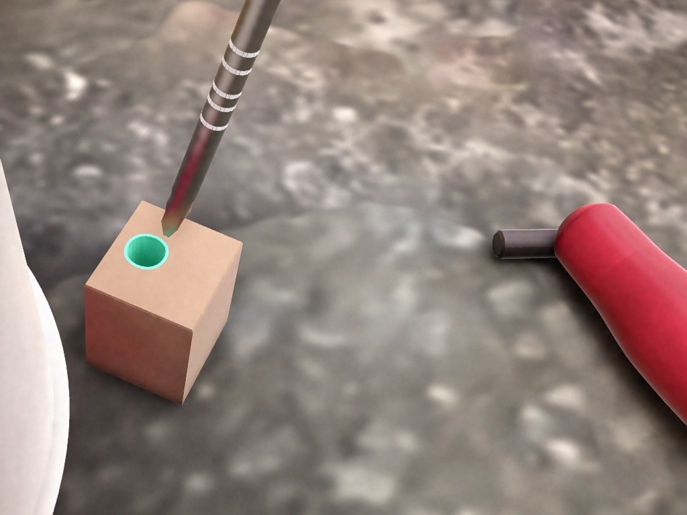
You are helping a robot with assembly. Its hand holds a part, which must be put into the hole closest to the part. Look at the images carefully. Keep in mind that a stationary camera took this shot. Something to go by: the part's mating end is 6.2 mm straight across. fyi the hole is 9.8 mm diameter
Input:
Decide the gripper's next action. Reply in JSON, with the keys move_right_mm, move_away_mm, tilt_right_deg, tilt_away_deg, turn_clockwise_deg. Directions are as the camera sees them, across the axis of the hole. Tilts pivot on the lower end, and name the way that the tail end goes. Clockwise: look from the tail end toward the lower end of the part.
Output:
{"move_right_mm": -4.7, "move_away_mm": 1.5, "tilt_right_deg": -10, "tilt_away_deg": 0, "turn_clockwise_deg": 0}

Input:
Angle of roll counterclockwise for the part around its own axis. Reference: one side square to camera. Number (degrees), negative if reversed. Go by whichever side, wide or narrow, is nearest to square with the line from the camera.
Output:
-7
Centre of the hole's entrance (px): (146, 251)
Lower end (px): (166, 235)
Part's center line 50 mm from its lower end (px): (221, 101)
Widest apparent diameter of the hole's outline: 39 px
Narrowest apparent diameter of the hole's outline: 31 px
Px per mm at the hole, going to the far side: 3.1
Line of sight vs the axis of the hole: 36°
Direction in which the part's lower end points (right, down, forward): [-0.38, 0.56, 0.74]
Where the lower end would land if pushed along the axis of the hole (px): (164, 257)
